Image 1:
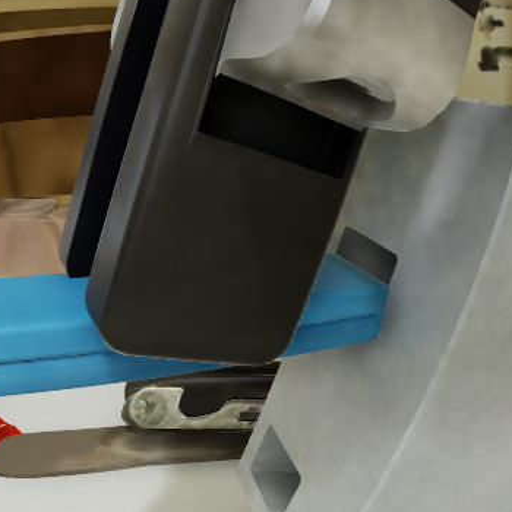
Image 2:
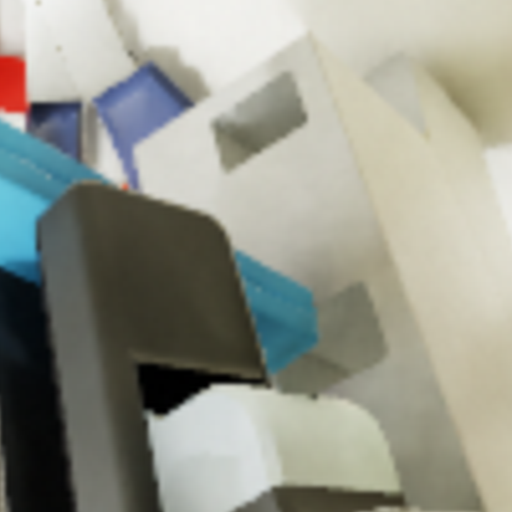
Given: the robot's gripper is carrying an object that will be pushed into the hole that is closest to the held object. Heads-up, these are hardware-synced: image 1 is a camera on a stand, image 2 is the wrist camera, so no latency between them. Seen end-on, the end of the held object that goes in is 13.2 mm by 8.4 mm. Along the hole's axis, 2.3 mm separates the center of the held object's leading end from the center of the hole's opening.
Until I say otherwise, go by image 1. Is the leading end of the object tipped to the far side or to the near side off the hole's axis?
Far side
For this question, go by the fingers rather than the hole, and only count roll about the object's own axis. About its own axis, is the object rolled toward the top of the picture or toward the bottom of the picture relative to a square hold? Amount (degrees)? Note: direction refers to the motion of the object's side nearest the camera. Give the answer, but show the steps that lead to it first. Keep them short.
Across its leading end, its midline runs from (349, 320) to (361, 266)
Square in the fingers, that would run from (349, 320) to (361, 266)
So it's rolled about 0°
=> 0 degrees
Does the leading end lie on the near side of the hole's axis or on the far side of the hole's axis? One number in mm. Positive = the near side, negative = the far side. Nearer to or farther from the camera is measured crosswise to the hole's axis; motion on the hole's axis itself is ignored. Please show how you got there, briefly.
Image 1: leading end at (355, 294), hole at (358, 273)
Image 2: leading end at (282, 341), hole at (324, 344)
Let g be the gap along the axis, d the offset away from image 1's camera, and s the offset downward in image 1
s ≈ 2.9 mm
In image 1 it looks -0.3 mm out along the axis: 0.82 g + 0.57 d - 0.01 s = -0.3
In image 2 it looks 2.1 mm across the axis (down is positive): -0.89 d - 0.45 s = 2.1
Solving: g = 2.3 mm, d = -3.8 mm
=> 3.8
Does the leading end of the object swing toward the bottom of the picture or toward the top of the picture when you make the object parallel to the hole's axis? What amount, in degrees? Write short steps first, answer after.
Leading end at (355, 294)
30 mm back along its center line: (153, 316)
If it were straight, that would be at (150, 252)
The difference has a component of 60.0 px toward the bottom of the picture
At about 8.48 px/mm, that's 60.0 / 8.48 = 7.1 mm
Its rear end leans asin(7.1 / 30) = 14° that way, so its leading end points toward the top of the picture
=> Down, 14 degrees
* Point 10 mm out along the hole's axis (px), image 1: (301, 260)
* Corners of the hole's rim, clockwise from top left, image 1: (345, 224), (399, 256), (371, 329), (323, 287)
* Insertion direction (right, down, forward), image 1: [0.97, 0.19, 0.18]
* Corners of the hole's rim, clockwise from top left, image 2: (264, 333), (363, 278), (390, 355), (284, 411)
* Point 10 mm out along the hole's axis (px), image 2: (280, 321)
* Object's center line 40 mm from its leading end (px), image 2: (11, 207)
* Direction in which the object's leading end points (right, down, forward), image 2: [0.73, 0.48, 0.49]
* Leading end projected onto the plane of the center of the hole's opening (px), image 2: (292, 346)
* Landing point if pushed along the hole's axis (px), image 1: (368, 297)
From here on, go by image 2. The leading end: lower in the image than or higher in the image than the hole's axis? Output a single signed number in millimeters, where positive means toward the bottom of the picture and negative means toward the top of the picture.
2.1
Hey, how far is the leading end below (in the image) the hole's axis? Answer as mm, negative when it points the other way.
2.1
